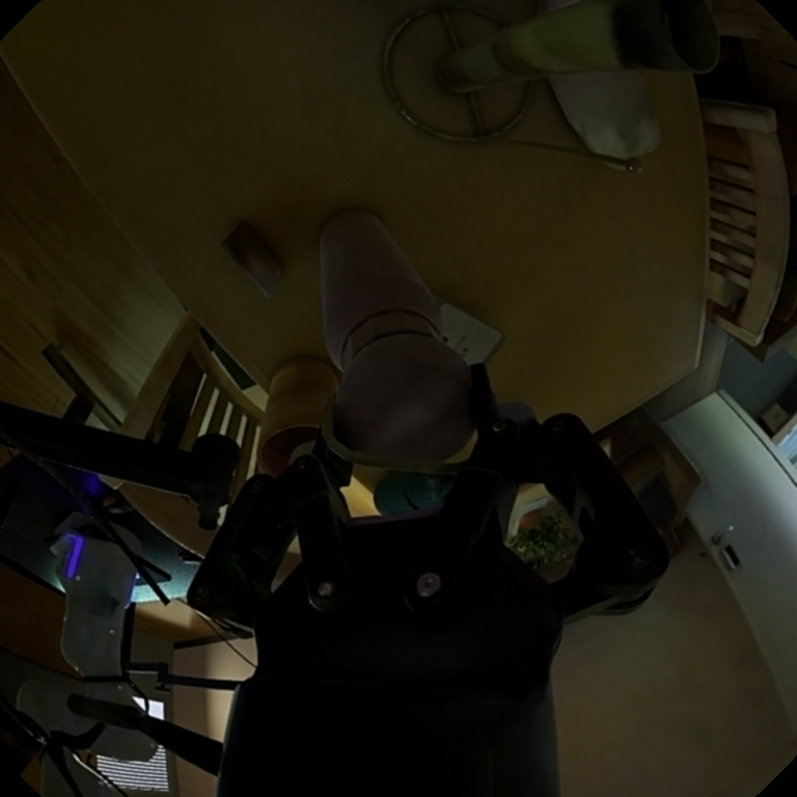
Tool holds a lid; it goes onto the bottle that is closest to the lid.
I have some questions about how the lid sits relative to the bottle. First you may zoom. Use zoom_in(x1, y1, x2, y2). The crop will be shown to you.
zoom_in(270, 260, 530, 520)
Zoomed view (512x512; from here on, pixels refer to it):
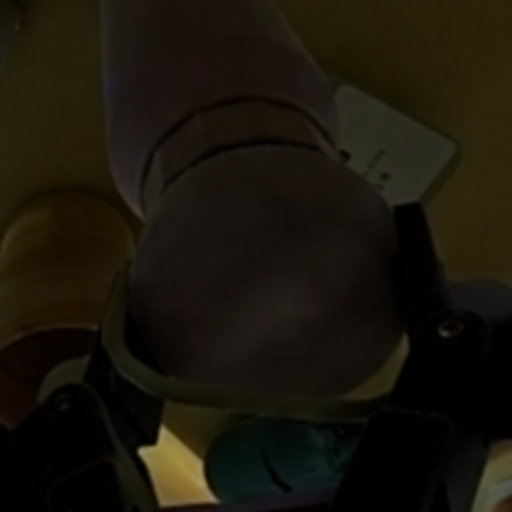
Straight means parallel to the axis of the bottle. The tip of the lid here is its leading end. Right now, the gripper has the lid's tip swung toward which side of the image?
Right
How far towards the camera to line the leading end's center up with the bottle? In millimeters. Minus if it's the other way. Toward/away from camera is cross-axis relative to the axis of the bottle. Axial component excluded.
-4
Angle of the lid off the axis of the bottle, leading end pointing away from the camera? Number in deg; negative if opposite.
9
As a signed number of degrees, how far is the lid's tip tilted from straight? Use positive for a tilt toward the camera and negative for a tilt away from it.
-9°
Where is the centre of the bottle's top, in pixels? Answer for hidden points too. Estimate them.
(254, 227)
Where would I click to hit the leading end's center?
(272, 264)
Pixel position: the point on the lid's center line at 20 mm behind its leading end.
(268, 320)
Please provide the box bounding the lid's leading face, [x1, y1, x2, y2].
[142, 144, 404, 362]
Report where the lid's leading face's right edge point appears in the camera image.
(402, 236)
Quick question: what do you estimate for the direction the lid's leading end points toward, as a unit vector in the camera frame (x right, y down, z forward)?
[0.06, -0.57, 0.82]
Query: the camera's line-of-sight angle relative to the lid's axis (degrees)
34
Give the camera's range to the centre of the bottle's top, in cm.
18.2 cm
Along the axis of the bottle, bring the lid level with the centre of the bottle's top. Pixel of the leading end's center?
(254, 212)
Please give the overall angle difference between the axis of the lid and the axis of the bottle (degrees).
16
